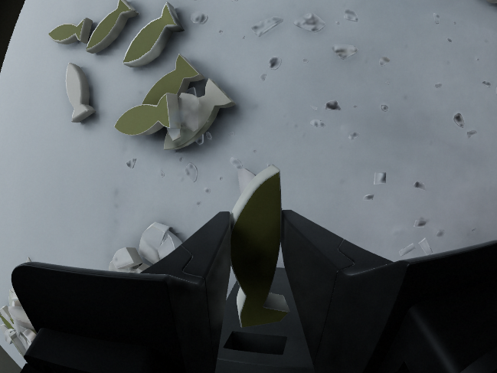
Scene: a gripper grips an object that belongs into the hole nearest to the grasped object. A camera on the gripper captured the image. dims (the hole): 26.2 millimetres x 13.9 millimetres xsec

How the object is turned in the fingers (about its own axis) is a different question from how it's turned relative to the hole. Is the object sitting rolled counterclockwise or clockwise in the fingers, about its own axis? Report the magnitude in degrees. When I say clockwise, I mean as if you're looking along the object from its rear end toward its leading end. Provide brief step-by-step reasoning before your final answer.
Across its leading end, its midline runs from (238, 319) to (278, 314)
Square in the fingers, that would run from (238, 318) to (279, 316)
So it's rolled about 8° counterclockwise
Final answer: 8° counterclockwise
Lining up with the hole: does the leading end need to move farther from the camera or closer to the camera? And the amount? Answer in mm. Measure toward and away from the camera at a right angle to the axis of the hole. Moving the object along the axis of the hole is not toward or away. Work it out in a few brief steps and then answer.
Leading end at (258, 317), hole at (256, 342)
Gap along the axis ≈ 14.1 mm
Pushed straight in, it lands at (257, 343)
Its miss has a component of 0.4 px closer to the camera
Scale that way ≈ 1.34 px/mm
Offset = 0.4 / 1.34 = 0.3 mm
Final answer: 0.3 mm farther
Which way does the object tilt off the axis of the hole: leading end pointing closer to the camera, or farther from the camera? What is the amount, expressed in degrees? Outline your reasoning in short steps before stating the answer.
Leading end at (258, 317)
50 mm back along its center line: (260, 201)
If it were straight, that would be at (262, 200)
The difference has a component of 1.0 px closer to the camera
At about 0.51 px/mm, that's 1.0 / 0.51 = 2.0 mm
Its rear end leans asin(2.0 / 50) = 2° that way, so its leading end points farther from the camera
Final answer: 2° farther
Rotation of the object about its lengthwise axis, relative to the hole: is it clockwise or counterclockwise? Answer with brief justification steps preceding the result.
Across its leading end, its midline runs from (238, 319) to (278, 314)
Matched to the hole, that would run from (238, 315) to (279, 319)
So it's rolled about 22° counterclockwise
Final answer: counterclockwise
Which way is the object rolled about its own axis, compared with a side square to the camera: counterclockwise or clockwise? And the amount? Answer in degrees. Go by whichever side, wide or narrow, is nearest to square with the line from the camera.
14° counterclockwise
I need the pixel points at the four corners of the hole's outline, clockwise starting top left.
(230, 330), (287, 336), (284, 355), (223, 348)
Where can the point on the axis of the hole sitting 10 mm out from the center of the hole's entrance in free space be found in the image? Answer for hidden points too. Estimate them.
(257, 324)
